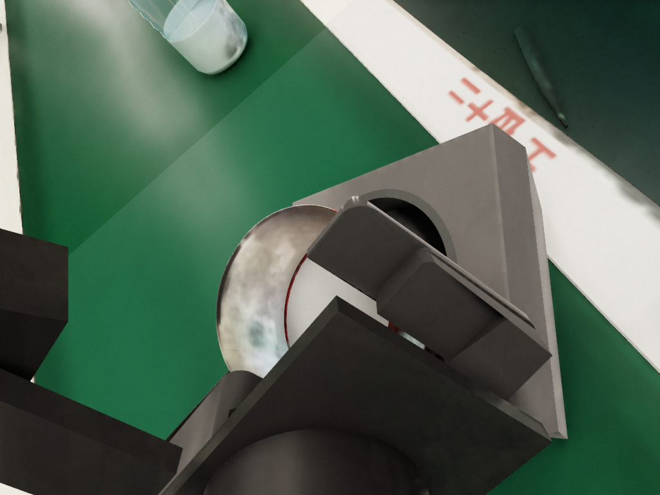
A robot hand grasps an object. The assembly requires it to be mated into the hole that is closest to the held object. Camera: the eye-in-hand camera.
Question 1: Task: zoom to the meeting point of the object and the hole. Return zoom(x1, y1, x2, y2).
zoom(140, 90, 530, 480)
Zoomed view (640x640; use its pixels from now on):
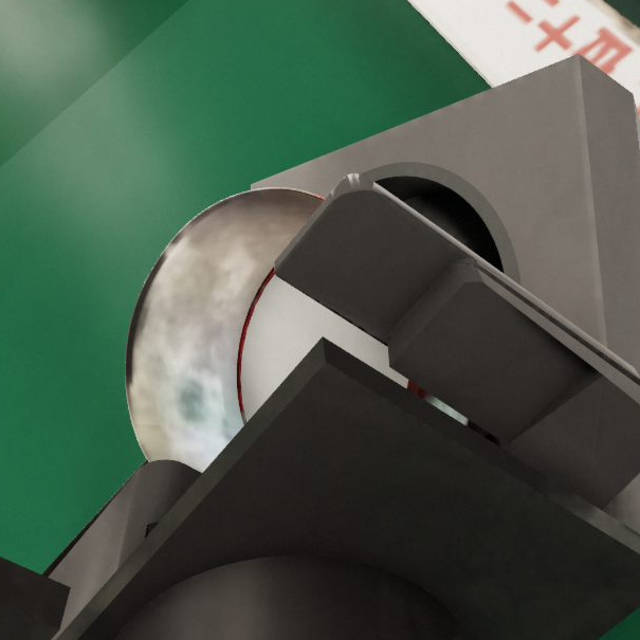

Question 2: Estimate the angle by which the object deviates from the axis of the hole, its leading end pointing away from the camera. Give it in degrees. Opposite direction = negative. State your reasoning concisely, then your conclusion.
Leading end at (345, 363)
30 mm back along its center line: (274, 352)
If it were straight, that would be at (265, 351)
The difference has a component of 8.4 px toward the camera
At about 2.52 px/mm, that's 8.4 / 2.52 = 3.3 mm
Its rear end leans asin(3.3 / 30) = 6° that way, so its leading end points away from the camera
So: +6

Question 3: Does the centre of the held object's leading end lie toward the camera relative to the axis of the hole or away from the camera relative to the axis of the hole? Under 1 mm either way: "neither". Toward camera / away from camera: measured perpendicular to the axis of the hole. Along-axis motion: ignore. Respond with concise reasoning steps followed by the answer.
Leading end at (345, 363), hole at (378, 316)
Gap along the axis ≈ 6.6 mm
Pushed straight in, it lands at (361, 366)
Its miss has a component of 8.8 px away from the camera
Scale that way ≈ 2.56 px/mm
Offset = 8.8 / 2.56 = 3.4 mm
So: Away

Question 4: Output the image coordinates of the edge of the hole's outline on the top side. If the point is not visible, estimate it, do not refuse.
(403, 173)

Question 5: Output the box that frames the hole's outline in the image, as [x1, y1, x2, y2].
[280, 176, 507, 466]

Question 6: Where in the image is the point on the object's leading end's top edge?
(371, 218)

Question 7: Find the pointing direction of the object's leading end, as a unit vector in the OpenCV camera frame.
[0.64, 0.19, 0.75]
